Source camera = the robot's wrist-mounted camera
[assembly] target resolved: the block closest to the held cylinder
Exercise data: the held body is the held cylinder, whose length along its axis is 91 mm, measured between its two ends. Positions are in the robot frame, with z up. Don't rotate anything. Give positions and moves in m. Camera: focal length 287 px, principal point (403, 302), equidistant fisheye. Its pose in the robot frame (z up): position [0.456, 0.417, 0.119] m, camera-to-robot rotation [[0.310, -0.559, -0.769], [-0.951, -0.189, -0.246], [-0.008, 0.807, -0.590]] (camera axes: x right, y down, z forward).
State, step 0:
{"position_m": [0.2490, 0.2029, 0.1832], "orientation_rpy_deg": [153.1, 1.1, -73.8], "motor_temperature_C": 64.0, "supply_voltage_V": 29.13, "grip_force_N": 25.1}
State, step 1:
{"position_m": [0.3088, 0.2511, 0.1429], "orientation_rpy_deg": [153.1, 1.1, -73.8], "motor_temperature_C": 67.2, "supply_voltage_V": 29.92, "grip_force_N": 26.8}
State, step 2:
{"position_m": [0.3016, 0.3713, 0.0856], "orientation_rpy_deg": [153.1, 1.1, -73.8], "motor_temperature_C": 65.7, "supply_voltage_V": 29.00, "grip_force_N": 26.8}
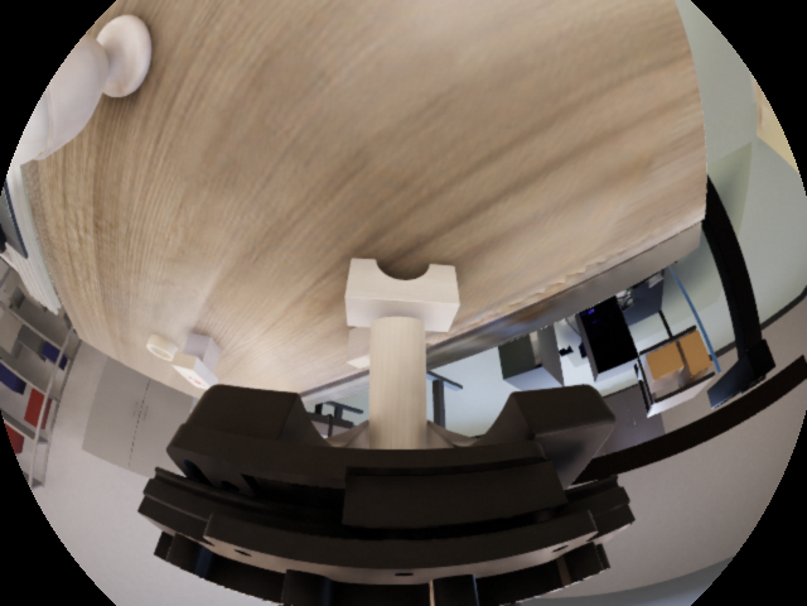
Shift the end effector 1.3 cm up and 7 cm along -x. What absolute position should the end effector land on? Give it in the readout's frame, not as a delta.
[0.2316, 0.3713, 0.0986]
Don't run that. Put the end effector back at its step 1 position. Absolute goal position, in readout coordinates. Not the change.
[0.3088, 0.2511, 0.1429]
